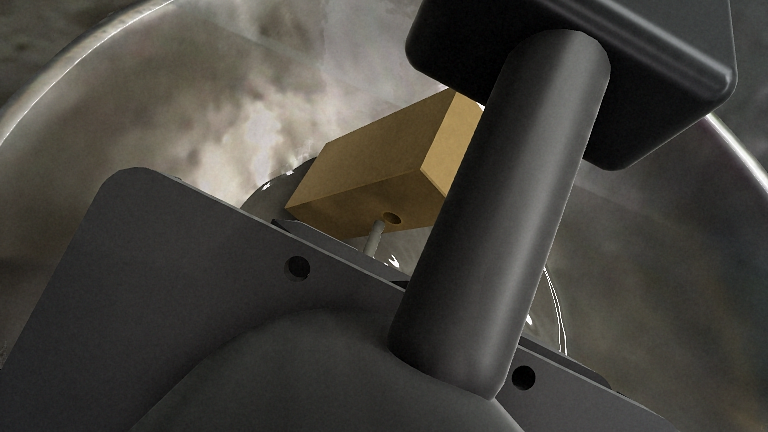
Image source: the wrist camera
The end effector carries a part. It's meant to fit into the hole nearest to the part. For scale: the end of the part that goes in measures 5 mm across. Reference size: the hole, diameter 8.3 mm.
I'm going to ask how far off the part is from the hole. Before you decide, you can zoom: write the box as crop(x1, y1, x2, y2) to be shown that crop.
crop(330, 170, 430, 270)
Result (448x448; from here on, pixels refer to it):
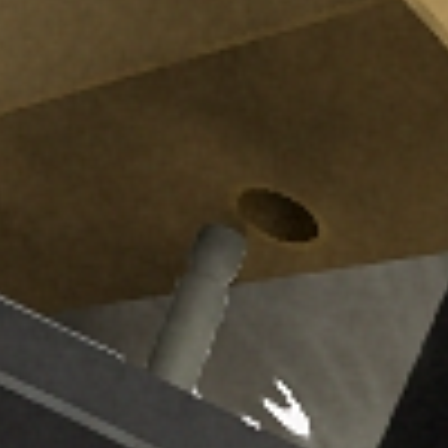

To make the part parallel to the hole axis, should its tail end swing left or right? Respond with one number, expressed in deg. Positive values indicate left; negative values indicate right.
5

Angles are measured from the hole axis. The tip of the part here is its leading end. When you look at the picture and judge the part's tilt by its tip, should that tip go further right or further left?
The tip should go further right.

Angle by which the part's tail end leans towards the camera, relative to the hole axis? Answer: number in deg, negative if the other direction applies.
-1

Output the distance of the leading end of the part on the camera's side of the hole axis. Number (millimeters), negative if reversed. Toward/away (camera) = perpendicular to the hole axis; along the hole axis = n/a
-4.6

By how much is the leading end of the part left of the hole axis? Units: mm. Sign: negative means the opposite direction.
3.8

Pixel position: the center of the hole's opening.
(277, 216)

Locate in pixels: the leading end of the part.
(223, 237)

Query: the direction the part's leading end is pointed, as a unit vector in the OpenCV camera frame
[0.31, -0.83, 0.47]

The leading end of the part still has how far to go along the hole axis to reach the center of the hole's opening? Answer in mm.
2.1 mm

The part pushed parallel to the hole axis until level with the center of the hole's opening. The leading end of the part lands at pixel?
(231, 220)

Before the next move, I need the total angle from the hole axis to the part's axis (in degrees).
5
